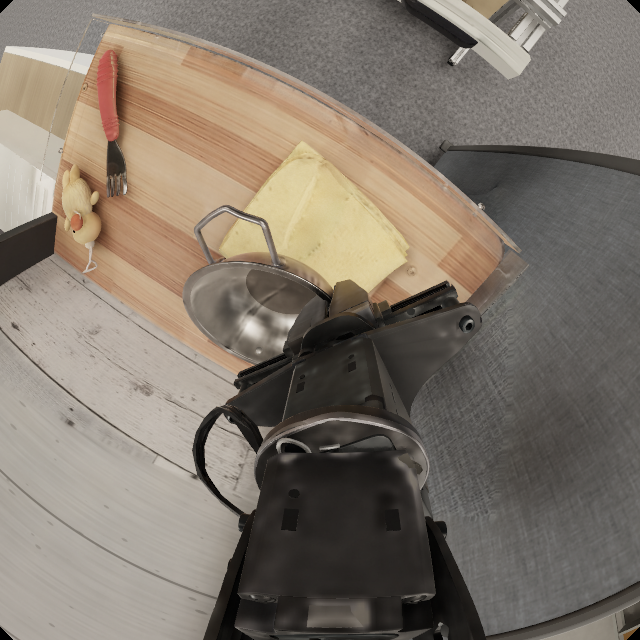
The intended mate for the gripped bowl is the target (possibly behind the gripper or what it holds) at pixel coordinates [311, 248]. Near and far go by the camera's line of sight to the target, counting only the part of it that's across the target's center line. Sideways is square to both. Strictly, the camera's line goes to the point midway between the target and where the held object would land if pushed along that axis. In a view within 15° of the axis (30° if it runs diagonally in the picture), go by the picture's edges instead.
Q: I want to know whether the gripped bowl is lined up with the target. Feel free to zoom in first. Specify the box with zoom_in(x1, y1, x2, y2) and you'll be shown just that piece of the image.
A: zoom_in(80, 70, 440, 430)
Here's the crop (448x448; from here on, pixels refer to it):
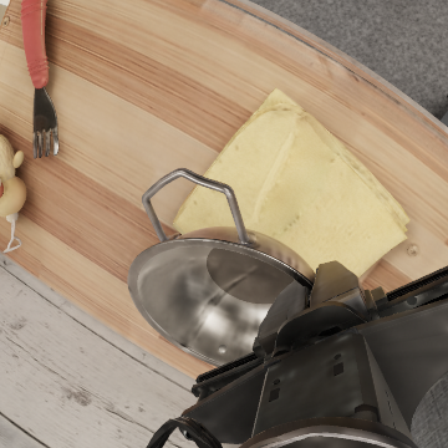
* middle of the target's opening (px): (288, 221)
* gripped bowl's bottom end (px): (249, 272)
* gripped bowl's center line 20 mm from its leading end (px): (237, 304)
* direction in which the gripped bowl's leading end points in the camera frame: [0.20, -0.78, 0.59]
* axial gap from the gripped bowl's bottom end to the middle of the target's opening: 46.1 mm
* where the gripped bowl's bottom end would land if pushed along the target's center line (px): (267, 239)
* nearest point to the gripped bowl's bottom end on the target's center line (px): (274, 251)
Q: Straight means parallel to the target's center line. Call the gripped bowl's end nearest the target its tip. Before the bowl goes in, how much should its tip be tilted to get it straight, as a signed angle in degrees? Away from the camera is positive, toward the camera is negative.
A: +21°
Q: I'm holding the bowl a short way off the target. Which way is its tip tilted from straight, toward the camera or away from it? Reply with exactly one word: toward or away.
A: toward
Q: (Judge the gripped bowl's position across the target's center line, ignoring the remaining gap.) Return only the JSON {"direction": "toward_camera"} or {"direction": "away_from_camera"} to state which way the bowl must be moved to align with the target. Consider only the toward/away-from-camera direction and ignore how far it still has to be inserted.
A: {"direction": "toward_camera"}
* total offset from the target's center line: 17.5 mm
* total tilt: 22°
